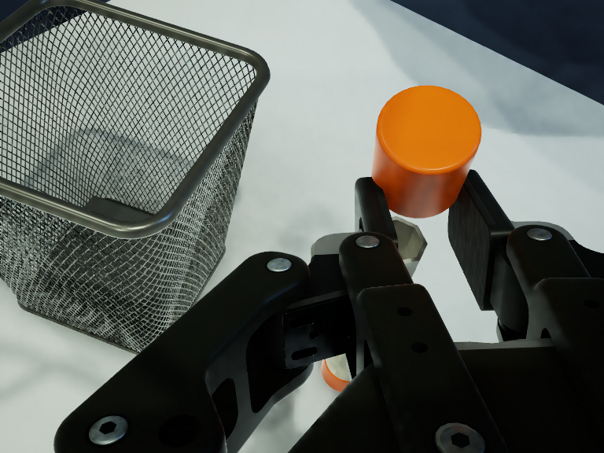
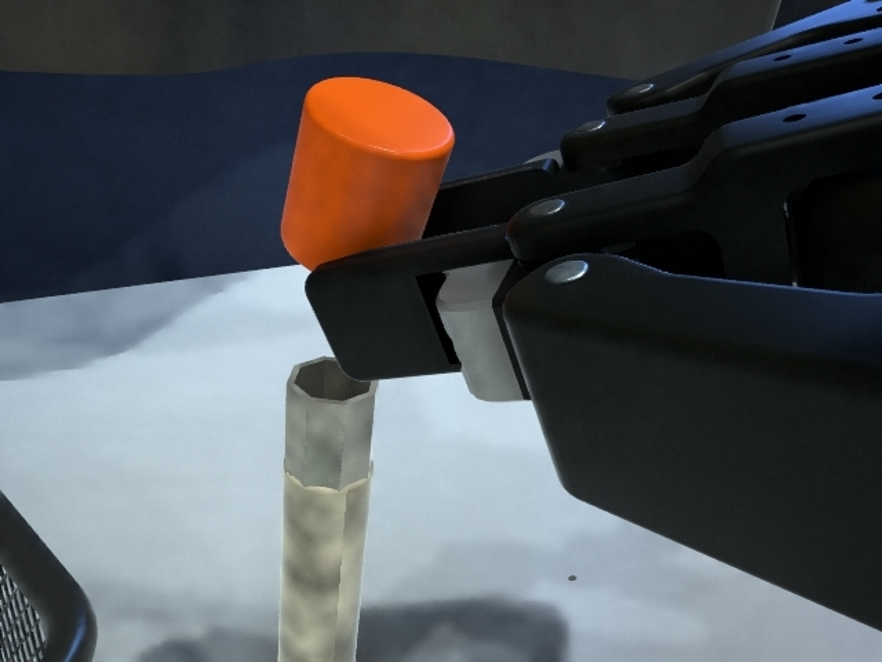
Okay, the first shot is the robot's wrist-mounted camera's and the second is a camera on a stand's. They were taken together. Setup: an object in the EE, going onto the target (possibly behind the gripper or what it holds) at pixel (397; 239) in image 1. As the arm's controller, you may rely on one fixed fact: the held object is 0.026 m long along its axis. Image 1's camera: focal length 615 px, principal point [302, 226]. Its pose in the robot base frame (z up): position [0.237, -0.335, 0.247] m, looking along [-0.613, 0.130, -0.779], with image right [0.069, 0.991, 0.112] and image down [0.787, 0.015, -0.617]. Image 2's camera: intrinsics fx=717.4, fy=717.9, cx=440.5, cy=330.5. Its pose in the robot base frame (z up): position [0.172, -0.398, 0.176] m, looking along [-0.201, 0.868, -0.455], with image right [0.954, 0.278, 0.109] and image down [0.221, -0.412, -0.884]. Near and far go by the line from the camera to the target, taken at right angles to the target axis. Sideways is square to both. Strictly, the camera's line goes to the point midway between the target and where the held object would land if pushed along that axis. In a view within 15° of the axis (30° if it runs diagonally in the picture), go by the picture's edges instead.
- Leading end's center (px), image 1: [415, 179]
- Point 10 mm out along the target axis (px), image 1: [405, 219]
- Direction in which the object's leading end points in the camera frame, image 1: [0.05, 0.39, 0.92]
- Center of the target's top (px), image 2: [334, 379]
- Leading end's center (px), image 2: [347, 244]
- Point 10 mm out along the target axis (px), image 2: [336, 336]
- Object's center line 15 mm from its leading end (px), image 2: [366, 174]
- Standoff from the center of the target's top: 31 mm
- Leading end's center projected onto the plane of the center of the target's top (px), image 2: [340, 388]
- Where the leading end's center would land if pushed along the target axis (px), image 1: [390, 245]
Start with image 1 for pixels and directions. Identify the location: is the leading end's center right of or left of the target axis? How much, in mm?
1 mm left
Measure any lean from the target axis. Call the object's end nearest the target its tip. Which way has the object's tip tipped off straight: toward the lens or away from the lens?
Away from the lens, by 18°.
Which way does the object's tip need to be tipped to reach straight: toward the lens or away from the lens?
Toward the lens, by 18°.
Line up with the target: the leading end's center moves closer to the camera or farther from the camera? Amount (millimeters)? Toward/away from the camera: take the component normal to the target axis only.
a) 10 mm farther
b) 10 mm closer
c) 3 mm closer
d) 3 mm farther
d
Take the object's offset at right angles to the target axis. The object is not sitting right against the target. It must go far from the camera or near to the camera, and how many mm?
Far from the camera, by 3 mm.
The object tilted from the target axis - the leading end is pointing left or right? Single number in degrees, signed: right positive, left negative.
3
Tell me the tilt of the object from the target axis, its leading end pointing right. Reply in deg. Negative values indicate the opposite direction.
3
